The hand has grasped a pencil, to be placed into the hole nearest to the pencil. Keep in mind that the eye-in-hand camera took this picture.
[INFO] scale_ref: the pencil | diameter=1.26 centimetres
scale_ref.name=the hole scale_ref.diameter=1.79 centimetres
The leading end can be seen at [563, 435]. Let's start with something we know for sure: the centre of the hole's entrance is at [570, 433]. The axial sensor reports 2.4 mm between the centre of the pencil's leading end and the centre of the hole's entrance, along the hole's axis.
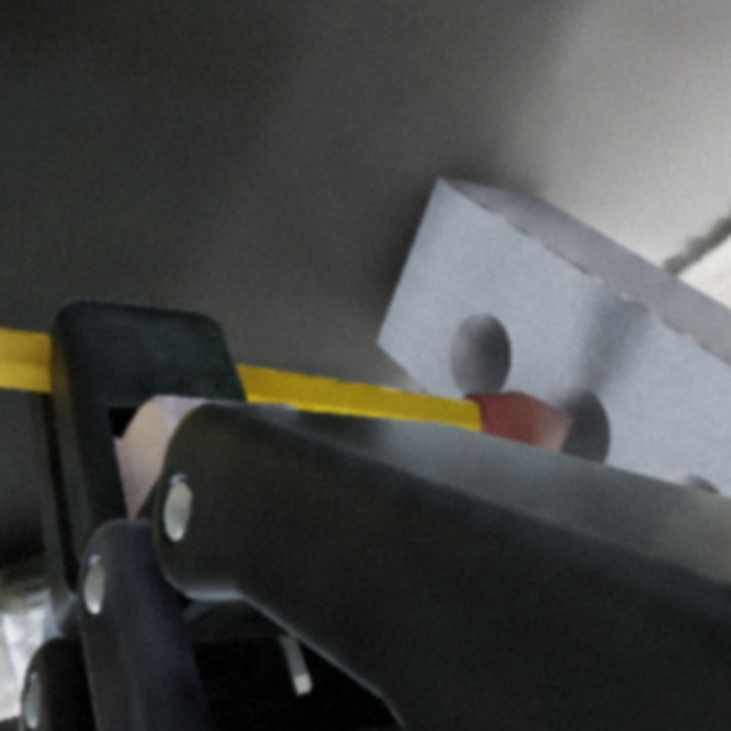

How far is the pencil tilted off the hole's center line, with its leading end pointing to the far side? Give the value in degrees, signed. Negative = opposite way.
-5
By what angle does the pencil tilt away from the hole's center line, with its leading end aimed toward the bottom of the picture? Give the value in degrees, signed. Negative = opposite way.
7
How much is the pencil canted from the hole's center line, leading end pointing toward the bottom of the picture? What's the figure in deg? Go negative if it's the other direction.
7
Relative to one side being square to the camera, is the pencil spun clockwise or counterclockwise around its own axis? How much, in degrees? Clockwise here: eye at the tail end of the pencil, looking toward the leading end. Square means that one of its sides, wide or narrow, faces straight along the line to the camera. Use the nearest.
Clockwise, 28 degrees
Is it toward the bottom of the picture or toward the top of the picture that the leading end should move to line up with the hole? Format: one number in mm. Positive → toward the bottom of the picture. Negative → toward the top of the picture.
0
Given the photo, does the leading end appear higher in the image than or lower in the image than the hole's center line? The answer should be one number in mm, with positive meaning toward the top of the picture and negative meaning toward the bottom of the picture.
0
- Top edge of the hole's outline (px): [568, 383]
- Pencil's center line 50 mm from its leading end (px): [315, 401]
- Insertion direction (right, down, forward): [0.77, 0.10, 0.63]
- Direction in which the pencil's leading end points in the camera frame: [0.82, 0.20, 0.54]
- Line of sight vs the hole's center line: 41 degrees
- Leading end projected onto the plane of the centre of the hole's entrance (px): [572, 434]
